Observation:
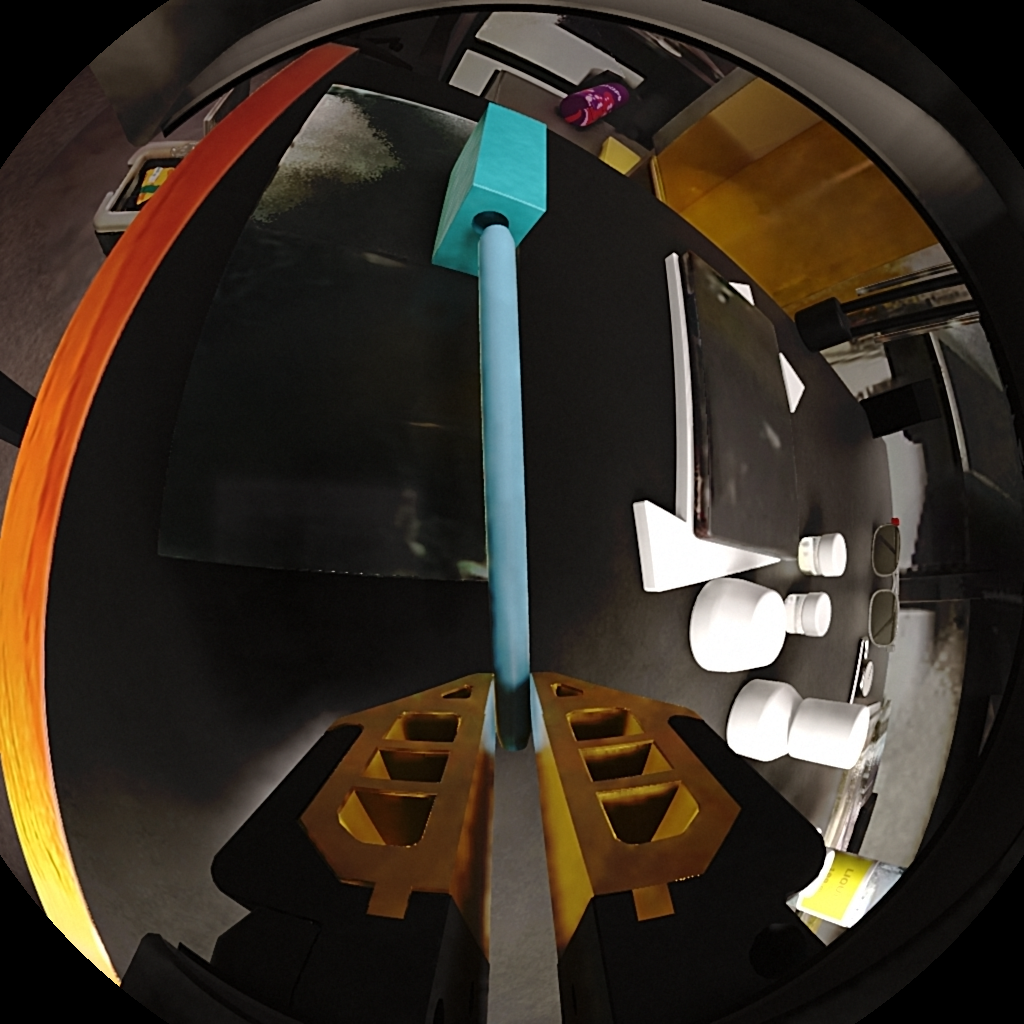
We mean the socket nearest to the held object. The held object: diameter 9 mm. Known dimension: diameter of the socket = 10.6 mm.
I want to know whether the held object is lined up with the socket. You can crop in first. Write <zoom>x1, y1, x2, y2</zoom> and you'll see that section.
<zoom>410, 160, 630, 380</zoom>
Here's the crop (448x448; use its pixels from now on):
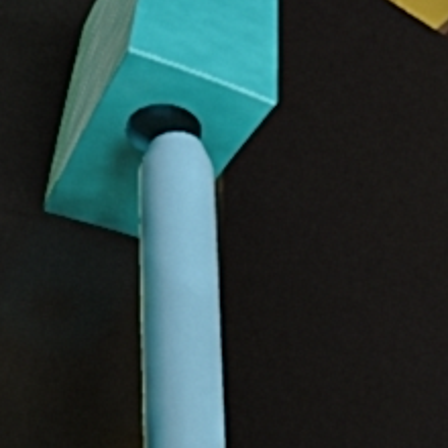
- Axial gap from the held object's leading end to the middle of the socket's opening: 10 mm

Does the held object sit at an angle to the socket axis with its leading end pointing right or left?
Left
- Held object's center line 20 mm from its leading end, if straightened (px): (163, 265)

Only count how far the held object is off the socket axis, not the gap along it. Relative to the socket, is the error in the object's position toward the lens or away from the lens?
Toward the lens
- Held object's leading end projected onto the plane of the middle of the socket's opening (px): (180, 101)
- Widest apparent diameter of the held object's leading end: 62 px
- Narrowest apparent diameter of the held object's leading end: 37 px

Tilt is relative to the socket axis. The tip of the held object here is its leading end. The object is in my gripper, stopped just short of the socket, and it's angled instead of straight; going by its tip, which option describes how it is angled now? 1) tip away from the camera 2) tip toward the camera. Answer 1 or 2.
2

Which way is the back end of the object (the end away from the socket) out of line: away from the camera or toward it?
Away from the camera
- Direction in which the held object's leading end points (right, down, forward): [-0.04, -1.00, 0.05]
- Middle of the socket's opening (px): (163, 130)
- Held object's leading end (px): (175, 149)
